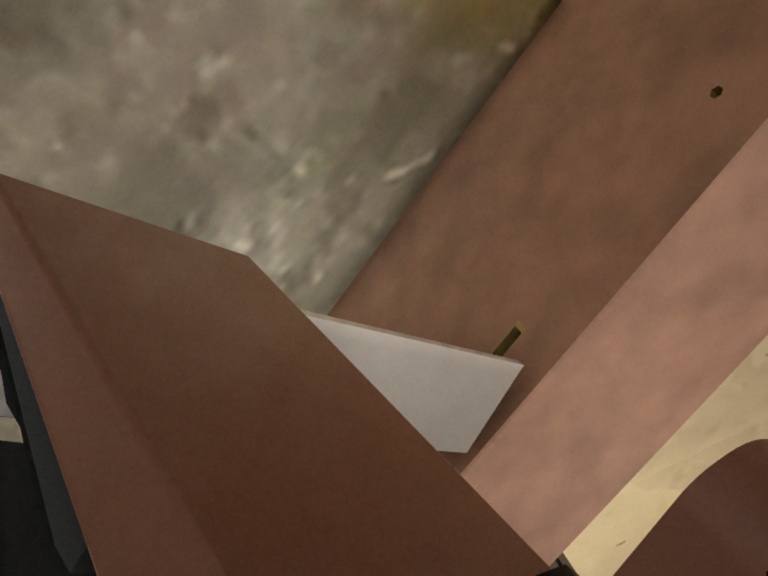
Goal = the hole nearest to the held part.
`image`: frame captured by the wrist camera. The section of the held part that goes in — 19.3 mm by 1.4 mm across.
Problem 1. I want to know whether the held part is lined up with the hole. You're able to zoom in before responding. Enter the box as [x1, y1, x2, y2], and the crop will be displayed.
[310, 190, 690, 570]
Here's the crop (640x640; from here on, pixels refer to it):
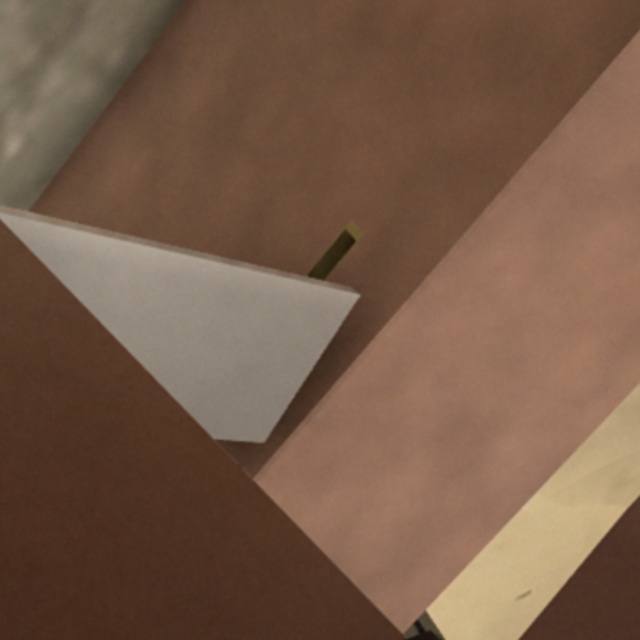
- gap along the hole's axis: 0.7 cm
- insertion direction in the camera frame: [0.74, 0.37, 0.57]
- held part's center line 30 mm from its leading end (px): (112, 329)
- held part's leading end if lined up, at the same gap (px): (250, 283)
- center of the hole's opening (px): (293, 303)
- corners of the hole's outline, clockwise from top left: (345, 228), (356, 241), (242, 377), (233, 363)
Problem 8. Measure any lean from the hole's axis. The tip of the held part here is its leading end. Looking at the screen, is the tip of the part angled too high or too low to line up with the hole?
Too high
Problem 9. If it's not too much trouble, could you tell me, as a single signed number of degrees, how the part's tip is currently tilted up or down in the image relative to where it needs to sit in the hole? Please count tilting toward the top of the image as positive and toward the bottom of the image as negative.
+7°
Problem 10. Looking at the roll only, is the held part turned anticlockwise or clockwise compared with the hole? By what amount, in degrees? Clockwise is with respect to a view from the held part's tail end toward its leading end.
anticlockwise, 6°
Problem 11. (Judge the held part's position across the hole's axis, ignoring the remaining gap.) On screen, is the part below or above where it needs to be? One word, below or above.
below
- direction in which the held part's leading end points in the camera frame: [0.65, 0.21, 0.73]
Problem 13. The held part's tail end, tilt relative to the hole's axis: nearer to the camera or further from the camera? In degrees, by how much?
nearer, 12°
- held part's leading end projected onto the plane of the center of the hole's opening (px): (354, 386)
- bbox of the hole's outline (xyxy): [233, 228, 356, 377]
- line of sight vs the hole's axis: 47°
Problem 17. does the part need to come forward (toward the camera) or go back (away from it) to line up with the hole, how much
back, 13 mm
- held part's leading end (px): (308, 366)
